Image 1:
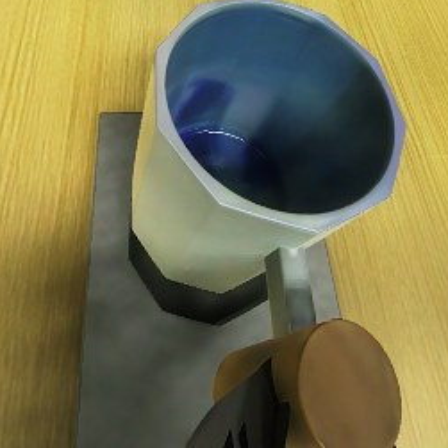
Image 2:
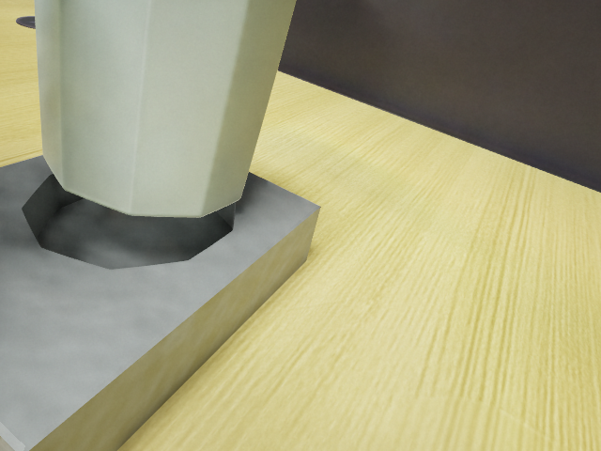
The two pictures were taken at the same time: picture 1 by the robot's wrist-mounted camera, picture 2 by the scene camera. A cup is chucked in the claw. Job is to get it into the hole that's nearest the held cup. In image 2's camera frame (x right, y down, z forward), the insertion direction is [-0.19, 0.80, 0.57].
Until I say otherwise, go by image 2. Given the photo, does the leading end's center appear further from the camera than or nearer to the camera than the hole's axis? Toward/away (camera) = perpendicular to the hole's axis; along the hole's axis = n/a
further
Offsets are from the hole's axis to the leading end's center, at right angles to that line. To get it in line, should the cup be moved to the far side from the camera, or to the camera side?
To the camera side, 7.5 mm.
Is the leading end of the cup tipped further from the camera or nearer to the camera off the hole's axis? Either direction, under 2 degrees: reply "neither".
neither
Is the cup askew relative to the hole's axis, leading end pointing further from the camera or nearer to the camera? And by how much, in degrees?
1 degree nearer
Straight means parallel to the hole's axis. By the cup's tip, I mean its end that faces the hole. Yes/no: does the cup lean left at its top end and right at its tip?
no
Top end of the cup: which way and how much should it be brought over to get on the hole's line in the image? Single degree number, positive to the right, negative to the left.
-7°
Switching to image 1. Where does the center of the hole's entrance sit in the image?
(212, 221)
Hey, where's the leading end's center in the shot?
(212, 196)
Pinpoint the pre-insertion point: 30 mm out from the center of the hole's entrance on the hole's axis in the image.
(223, 211)
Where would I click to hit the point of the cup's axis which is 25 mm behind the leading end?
(224, 178)
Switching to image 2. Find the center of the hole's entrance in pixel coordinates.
(139, 201)
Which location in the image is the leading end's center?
(153, 167)
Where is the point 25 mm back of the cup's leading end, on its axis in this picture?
(160, 112)
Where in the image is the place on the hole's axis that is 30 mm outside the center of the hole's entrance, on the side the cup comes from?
(136, 138)
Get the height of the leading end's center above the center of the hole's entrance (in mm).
13.3
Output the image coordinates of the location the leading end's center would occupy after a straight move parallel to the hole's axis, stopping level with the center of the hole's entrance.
(154, 192)
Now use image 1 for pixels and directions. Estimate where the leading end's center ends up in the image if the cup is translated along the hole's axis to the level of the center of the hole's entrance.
(207, 201)
